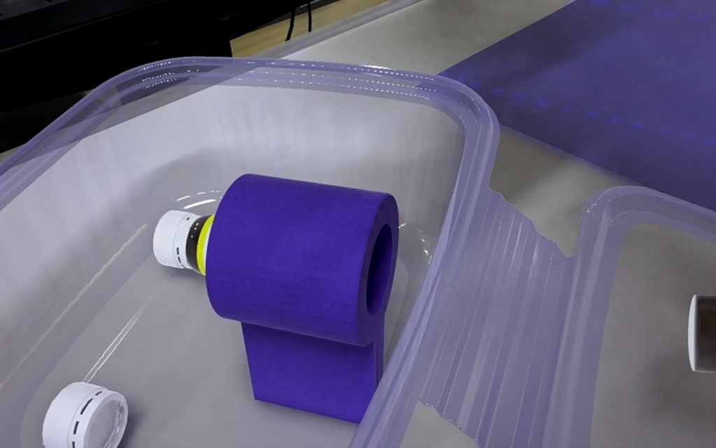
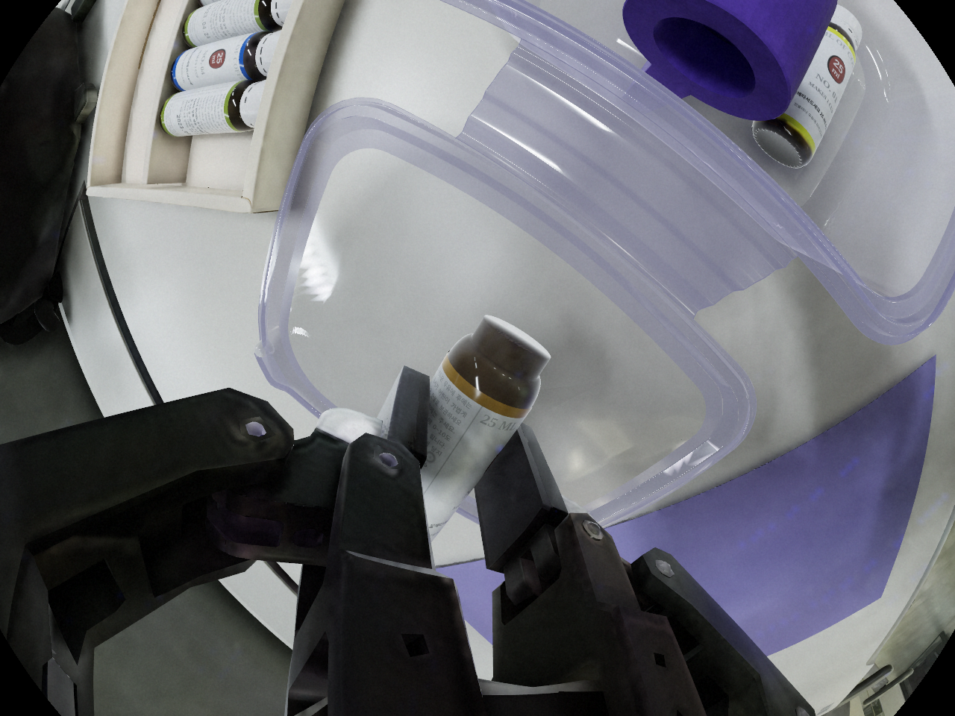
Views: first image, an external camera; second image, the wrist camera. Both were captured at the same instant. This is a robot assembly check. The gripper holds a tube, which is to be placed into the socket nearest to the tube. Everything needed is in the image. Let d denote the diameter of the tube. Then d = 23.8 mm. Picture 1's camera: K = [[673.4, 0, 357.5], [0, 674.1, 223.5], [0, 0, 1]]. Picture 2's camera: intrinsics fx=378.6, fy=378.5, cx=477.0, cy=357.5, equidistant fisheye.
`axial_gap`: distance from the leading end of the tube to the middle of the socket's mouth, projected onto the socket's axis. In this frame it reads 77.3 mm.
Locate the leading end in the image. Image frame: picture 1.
(694, 332)
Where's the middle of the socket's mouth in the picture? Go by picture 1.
(379, 270)
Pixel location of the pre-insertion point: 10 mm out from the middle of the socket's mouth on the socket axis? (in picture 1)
(417, 276)
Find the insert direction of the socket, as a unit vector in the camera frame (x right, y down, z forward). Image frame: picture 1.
[-0.95, -0.15, 0.26]
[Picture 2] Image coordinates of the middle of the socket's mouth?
(703, 59)
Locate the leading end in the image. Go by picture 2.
(517, 336)
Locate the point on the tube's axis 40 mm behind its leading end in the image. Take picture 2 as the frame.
(436, 462)
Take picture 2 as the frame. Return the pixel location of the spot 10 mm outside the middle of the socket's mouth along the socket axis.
(684, 89)
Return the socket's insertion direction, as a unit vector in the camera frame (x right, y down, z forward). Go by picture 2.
[0.51, -0.76, -0.40]
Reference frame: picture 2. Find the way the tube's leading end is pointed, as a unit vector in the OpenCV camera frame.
[0.50, -0.81, -0.30]
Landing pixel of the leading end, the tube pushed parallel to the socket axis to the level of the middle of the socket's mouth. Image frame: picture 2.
(701, 65)
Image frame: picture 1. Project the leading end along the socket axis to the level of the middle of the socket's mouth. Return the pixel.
(380, 277)
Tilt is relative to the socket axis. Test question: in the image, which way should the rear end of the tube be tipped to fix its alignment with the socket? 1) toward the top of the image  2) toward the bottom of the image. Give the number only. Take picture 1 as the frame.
2
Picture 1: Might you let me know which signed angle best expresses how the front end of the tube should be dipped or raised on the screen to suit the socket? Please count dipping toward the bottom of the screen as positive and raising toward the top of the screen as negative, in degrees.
-6.1°
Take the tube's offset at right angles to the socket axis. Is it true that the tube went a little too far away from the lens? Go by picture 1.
Yes
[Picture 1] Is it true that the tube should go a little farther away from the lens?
No
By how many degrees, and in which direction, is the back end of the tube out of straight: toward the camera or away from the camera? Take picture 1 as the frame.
3.2°, toward the camera
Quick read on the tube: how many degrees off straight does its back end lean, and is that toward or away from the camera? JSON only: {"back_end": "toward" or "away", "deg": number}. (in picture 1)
{"back_end": "toward", "deg": 3.2}
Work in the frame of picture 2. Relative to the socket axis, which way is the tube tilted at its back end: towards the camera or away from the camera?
Towards
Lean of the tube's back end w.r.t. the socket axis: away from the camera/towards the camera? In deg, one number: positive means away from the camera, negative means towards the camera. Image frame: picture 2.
-6.3
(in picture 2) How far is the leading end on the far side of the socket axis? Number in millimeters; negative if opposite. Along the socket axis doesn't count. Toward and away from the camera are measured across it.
+3.2
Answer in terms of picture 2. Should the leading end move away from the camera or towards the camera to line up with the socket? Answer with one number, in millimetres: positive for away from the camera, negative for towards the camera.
-3.2
